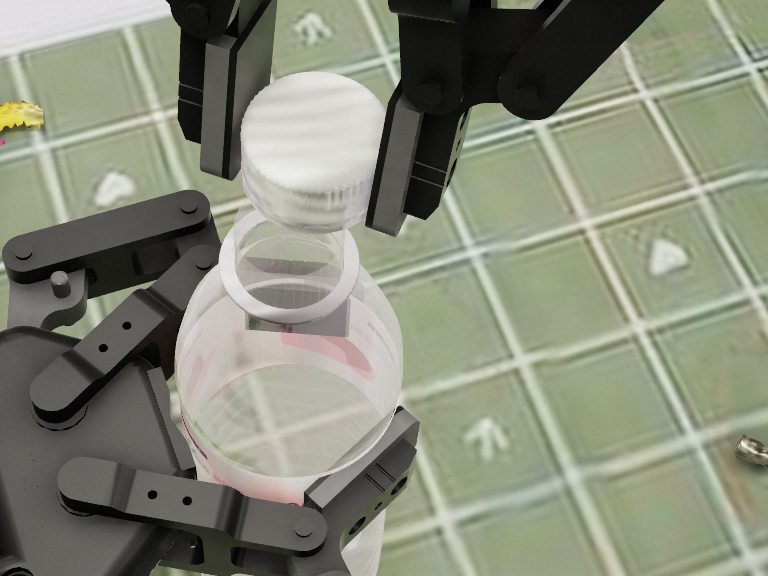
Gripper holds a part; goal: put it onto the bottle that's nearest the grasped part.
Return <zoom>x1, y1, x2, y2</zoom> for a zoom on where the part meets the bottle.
<zoom>140, 40, 570, 470</zoom>
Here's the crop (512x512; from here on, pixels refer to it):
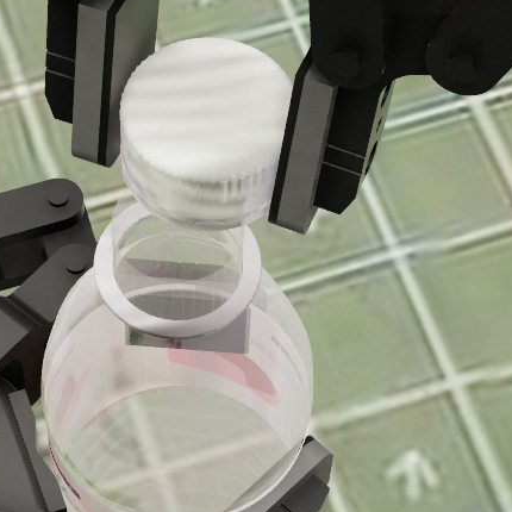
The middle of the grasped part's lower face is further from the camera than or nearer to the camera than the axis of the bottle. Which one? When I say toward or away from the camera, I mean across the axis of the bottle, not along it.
nearer
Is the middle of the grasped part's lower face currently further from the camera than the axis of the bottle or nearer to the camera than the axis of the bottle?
nearer
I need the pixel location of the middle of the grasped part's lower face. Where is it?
(208, 158)
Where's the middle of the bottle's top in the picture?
(178, 263)
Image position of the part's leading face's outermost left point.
(120, 156)
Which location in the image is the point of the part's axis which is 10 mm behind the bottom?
(209, 125)
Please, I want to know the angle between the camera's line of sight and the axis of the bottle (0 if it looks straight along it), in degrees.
31.1
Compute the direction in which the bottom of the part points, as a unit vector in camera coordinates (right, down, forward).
[-0.05, 0.52, 0.85]
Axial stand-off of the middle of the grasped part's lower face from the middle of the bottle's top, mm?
42.5 mm
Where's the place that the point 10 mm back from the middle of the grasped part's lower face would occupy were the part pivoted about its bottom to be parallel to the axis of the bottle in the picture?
(209, 126)
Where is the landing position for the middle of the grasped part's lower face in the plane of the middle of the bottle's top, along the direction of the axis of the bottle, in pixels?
(204, 279)
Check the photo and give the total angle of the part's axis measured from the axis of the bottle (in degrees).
1.1
